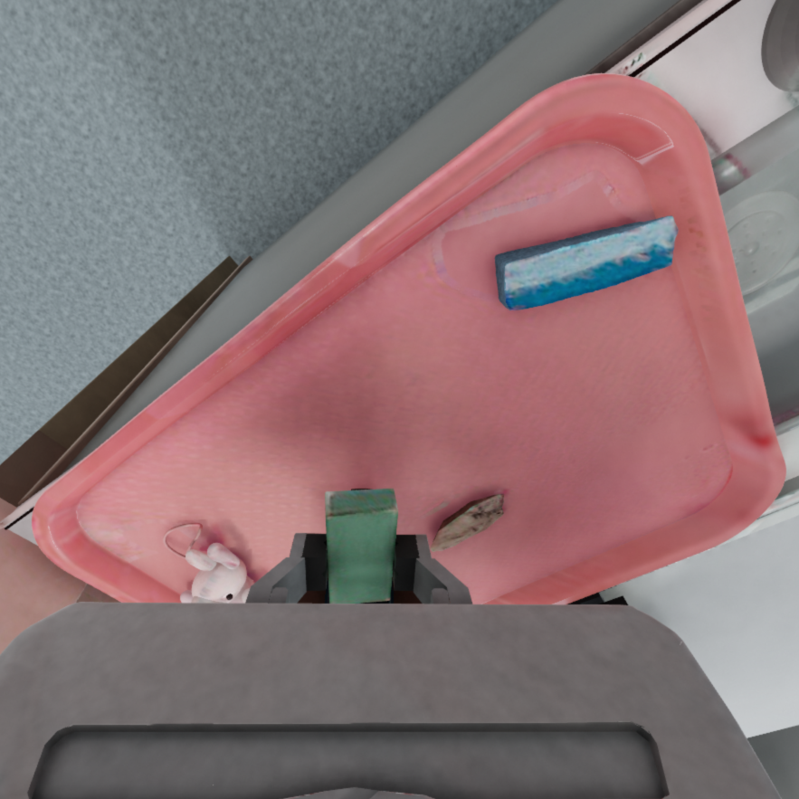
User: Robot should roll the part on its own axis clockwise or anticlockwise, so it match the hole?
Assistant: clockwise
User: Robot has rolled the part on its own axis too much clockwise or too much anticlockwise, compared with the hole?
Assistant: anticlockwise
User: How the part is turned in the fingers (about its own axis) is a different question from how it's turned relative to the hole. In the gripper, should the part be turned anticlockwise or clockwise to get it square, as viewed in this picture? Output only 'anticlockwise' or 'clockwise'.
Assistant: clockwise
